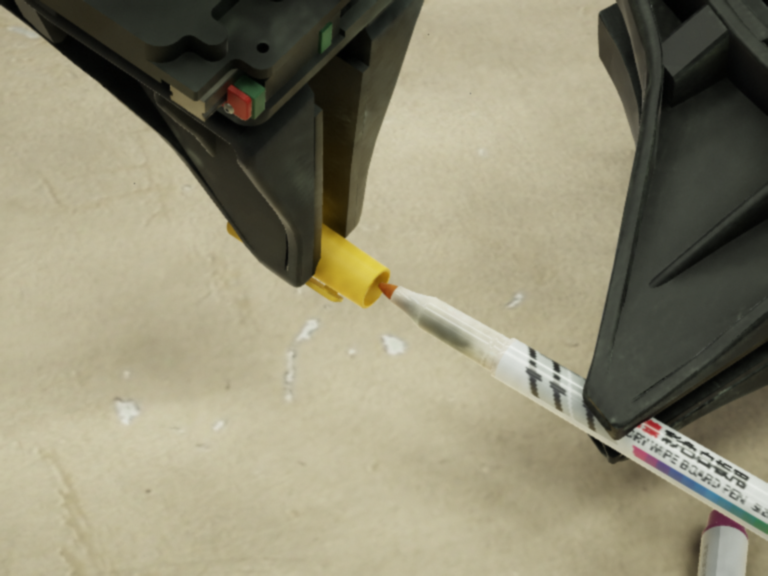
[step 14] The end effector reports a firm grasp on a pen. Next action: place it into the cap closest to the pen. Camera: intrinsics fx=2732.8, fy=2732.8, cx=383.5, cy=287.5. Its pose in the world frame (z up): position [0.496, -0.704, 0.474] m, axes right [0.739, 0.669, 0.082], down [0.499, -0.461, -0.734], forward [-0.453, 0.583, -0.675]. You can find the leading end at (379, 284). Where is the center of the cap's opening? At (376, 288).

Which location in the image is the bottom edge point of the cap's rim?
(364, 305)
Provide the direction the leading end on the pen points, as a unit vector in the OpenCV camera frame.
[-0.82, -0.48, 0.31]
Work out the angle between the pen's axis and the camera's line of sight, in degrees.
72
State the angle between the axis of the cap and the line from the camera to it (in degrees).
72
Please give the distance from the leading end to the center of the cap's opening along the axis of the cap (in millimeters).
0.4
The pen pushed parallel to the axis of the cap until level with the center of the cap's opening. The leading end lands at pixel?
(377, 283)
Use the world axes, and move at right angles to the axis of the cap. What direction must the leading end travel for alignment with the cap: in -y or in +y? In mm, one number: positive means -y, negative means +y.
0.1
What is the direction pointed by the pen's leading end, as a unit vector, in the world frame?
[-0.99, -0.15, 0.08]
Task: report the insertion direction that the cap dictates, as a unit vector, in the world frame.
[-0.99, -0.10, 0.11]
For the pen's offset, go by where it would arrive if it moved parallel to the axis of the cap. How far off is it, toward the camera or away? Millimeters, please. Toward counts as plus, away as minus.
+1.3 mm
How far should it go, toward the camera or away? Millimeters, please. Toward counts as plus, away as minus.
-1.3 mm
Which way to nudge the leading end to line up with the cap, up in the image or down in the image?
down
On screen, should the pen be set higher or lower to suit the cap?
lower
